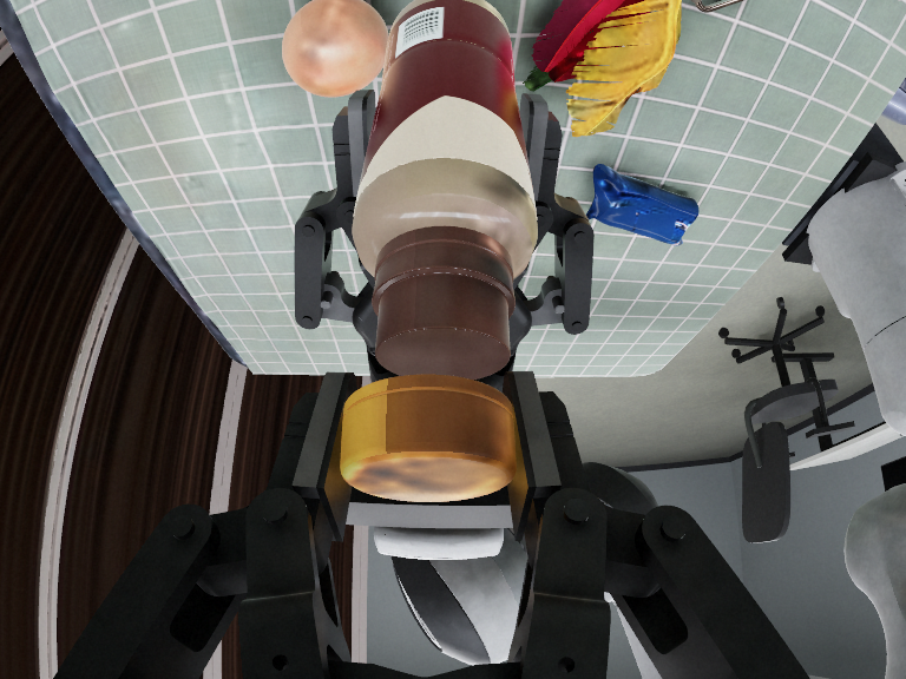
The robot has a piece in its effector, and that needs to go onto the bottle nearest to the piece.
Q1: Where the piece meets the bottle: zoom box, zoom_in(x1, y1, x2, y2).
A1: zoom_in(310, 290, 640, 620)
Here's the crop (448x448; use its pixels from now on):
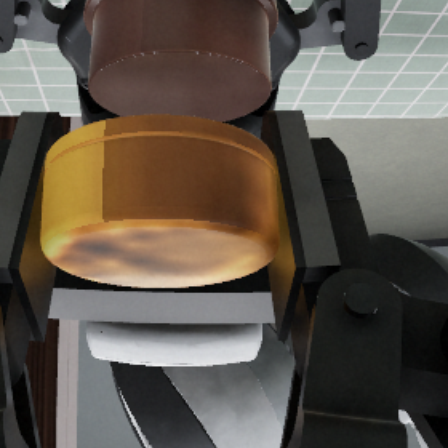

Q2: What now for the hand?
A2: Swing the piece's back end 8° away from the camera, pivoting on its leading end. Move the piece 3.3 mm right and 2.9 mm away from the camera. Then push it straight on.
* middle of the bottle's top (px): (179, 94)
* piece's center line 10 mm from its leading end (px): (160, 224)
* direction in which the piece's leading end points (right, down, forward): [-0.02, -0.83, 0.56]
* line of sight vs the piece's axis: 65°
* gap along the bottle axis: 15.7 mm
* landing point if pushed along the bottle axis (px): (161, 87)
